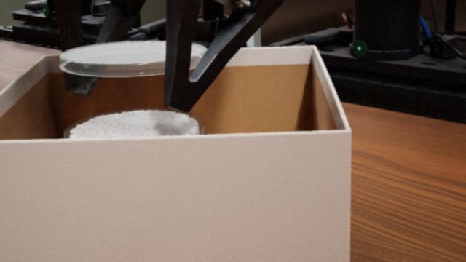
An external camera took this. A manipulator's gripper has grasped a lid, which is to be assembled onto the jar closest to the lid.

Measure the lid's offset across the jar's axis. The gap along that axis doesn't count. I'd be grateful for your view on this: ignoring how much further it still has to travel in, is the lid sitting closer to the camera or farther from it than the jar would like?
farther
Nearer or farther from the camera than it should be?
farther
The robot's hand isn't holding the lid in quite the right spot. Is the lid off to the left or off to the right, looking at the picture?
It's off to the right.
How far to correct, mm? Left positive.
3.3 mm
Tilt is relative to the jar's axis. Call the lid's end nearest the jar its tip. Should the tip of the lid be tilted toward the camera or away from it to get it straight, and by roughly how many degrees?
Away from the camera, 3°
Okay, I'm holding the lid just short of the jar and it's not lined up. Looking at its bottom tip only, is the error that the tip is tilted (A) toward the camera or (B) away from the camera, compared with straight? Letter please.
A
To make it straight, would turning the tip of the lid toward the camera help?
No
